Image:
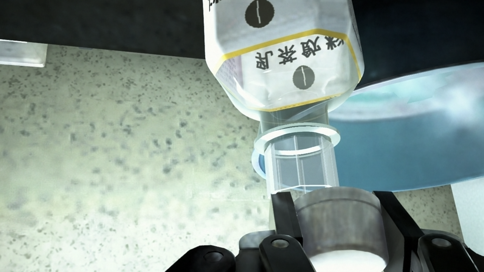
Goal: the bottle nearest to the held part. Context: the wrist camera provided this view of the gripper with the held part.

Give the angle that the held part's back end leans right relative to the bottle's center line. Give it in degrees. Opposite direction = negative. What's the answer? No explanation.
-1
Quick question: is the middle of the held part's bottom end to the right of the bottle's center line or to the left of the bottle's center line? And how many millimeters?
right, 10 mm
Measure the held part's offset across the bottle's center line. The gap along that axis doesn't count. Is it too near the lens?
Yes
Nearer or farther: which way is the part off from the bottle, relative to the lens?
Nearer
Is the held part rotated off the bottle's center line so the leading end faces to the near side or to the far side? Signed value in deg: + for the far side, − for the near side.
13
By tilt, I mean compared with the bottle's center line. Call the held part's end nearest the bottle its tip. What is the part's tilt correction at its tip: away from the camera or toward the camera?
The tip needs 13° toward the camera.
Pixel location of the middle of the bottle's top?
(303, 194)
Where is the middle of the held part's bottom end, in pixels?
(334, 207)
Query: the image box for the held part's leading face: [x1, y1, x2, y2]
[289, 186, 380, 225]
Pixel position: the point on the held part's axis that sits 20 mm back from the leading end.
(340, 262)
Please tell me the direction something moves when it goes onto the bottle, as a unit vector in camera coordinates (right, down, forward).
[-0.06, -0.92, 0.38]
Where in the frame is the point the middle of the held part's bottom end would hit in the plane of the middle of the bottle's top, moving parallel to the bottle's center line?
(331, 189)
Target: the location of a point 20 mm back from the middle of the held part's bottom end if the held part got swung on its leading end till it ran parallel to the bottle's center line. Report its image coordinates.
(342, 265)
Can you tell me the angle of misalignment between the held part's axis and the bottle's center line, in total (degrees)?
13°
